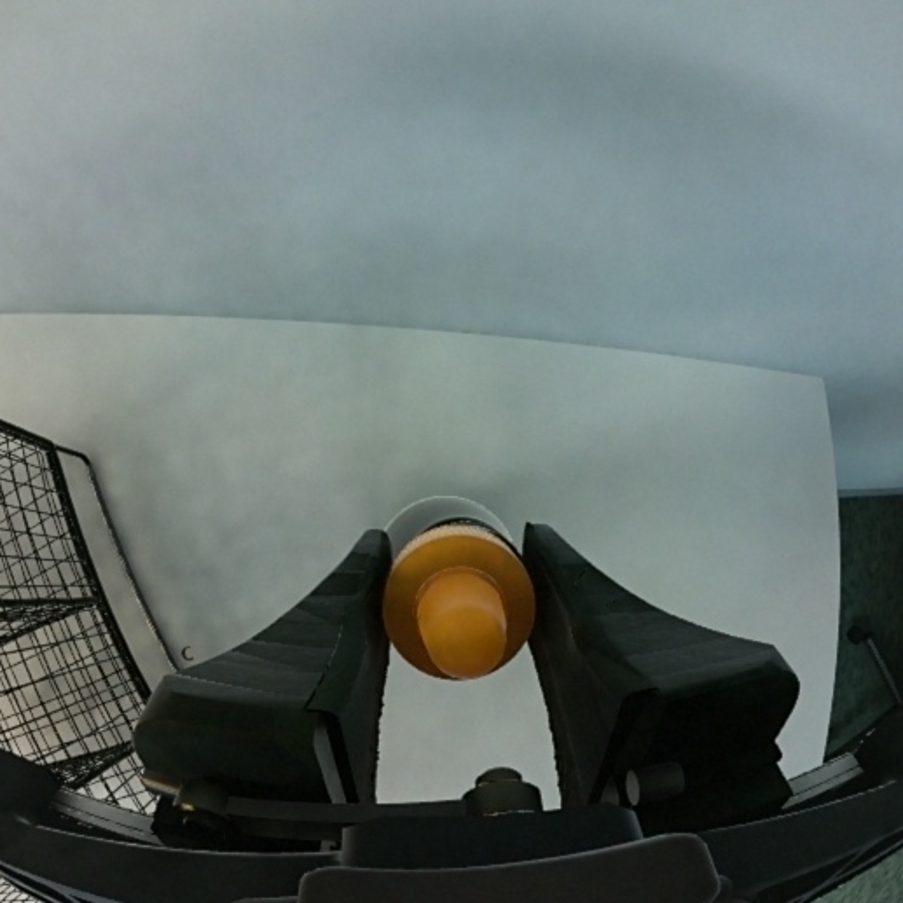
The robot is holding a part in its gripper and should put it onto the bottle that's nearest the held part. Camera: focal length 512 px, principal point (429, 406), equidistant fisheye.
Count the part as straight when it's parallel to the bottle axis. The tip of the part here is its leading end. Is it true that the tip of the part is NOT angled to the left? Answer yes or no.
yes
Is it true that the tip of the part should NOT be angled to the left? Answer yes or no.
no
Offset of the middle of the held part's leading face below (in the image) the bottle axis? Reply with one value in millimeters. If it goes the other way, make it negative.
2
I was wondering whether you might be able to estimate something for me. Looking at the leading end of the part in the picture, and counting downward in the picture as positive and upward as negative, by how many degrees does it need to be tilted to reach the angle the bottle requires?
+5°
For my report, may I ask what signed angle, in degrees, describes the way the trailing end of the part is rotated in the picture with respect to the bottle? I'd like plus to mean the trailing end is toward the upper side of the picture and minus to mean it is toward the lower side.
-5°
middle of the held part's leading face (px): (456, 593)
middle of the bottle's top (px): (478, 578)
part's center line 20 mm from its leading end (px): (460, 612)
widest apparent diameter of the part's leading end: 138 px
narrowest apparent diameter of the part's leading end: 132 px
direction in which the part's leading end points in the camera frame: [0.01, 0.17, 0.98]
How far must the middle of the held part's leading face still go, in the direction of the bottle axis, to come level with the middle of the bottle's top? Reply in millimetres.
Hard to tell when looking along the axis: about 7 to 21 mm. A look from the side would settle it.
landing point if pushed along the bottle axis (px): (449, 588)
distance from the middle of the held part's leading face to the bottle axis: 8 mm
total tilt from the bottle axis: 7 deg
